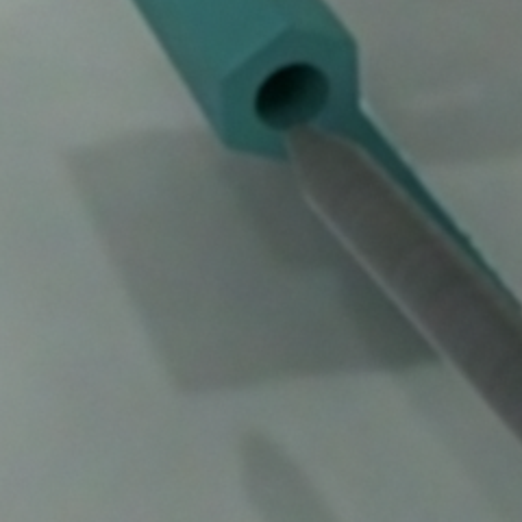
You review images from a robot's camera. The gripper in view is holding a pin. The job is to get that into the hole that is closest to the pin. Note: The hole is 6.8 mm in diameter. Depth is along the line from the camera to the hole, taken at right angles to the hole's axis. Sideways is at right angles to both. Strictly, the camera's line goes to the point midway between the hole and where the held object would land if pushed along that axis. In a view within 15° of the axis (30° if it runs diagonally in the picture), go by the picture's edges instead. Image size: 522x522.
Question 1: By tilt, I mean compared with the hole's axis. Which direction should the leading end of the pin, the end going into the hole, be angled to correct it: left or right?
right
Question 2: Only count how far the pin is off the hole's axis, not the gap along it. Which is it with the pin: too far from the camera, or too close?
Too close to the camera, 2 mm.
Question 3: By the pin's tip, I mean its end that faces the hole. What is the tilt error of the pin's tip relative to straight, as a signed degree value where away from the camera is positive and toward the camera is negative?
+4.2°
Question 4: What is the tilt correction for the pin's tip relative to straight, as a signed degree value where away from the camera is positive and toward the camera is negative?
-4.2°
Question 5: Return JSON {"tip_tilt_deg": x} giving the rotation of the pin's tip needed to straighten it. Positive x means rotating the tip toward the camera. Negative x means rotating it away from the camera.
{"tip_tilt_deg": 4.2}
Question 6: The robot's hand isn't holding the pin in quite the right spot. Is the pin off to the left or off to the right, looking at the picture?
It's off to the left.
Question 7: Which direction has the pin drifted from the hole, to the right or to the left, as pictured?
It has drifted to the left.
